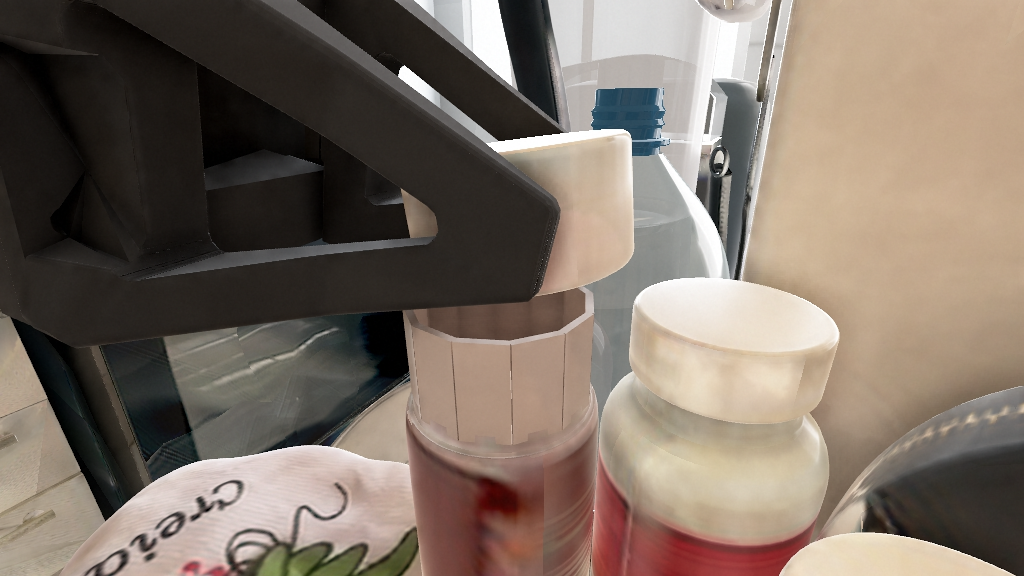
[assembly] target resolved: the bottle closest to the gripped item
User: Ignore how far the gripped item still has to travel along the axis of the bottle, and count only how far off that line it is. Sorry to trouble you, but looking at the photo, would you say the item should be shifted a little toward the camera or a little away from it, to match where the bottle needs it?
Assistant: toward

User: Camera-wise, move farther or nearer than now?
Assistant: Nearer

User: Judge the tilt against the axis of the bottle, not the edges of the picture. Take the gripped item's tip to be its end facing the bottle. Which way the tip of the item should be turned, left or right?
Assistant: It should be turned to the left.

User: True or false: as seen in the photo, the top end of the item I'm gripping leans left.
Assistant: True

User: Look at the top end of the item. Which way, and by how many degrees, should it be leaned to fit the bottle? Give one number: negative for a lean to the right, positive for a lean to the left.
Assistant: -6°

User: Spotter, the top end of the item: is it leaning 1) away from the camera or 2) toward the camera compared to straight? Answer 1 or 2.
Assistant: 1

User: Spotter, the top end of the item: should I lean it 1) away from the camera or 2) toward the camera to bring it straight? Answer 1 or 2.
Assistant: 2

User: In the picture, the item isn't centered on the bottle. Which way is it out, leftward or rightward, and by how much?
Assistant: Rightward, 5 mm

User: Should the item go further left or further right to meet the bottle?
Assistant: left

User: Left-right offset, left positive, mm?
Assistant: -5 mm
